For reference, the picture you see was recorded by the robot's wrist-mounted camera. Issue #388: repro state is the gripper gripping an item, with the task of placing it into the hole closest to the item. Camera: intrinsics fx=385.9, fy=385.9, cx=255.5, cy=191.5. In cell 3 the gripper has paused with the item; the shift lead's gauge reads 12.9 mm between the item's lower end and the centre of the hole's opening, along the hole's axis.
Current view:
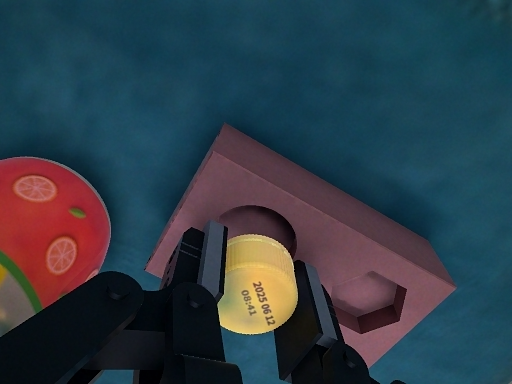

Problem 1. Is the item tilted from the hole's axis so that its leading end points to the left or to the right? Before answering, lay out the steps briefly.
Leading end at (250, 269)
10 mm back along its center line: (251, 288)
If it were straight, that would be at (248, 288)
The difference has a component of 2.7 px to the right
At about 2.97 px/mm, that's 2.7 / 2.97 = 0.9 mm
Its tail end leans asin(0.9 / 10) = 5° that way, so its leading end points to the left
=> left
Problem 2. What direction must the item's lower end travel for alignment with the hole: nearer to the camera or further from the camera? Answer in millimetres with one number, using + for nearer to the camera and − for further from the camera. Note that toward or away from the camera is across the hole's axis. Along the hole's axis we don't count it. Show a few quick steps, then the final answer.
Leading end at (250, 269), hole at (252, 244)
Gap along the axis ≈ 12.9 mm
Pushed straight in, it lands at (252, 249)
Its miss has a component of 4.6 px further from the camera
Scale that way ≈ 2.13 px/mm
Offset = 4.6 / 2.13 = 2.2 mm
=> 2.2
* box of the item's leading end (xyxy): [207, 233, 293, 302]
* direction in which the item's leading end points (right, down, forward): [-0.04, -0.45, 0.89]
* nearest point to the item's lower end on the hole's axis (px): (249, 264)
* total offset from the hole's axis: 2.2 mm
